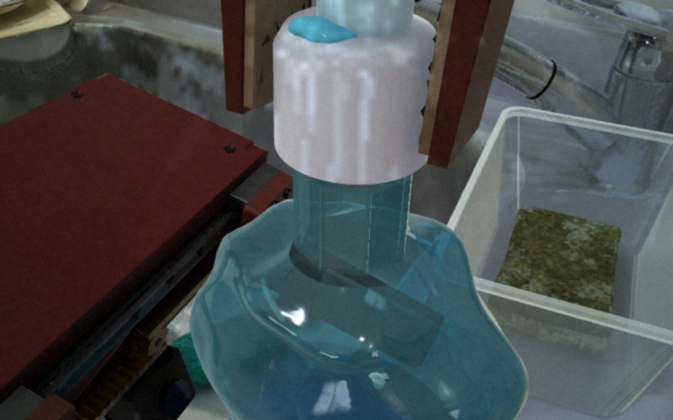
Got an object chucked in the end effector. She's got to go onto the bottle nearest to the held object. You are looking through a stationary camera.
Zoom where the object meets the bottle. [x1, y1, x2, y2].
[180, 0, 490, 310]
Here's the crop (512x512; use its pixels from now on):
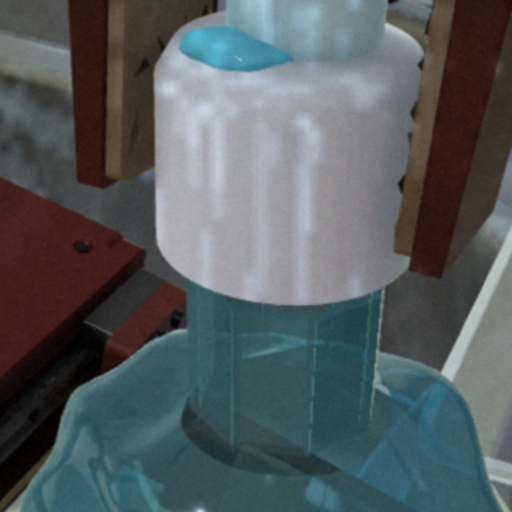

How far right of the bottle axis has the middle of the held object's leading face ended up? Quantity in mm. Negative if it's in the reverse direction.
-0.5

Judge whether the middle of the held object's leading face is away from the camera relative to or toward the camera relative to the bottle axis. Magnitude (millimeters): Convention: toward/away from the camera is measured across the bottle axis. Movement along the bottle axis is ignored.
1.5 mm toward
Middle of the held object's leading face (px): (286, 233)
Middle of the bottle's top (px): (288, 266)
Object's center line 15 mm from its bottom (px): (292, 116)
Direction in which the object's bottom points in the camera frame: [-0.04, 0.81, 0.58]
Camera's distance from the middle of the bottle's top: 13.0 cm
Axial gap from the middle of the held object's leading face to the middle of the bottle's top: 5.4 mm
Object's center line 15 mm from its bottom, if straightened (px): (289, 115)
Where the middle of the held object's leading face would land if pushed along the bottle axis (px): (284, 272)
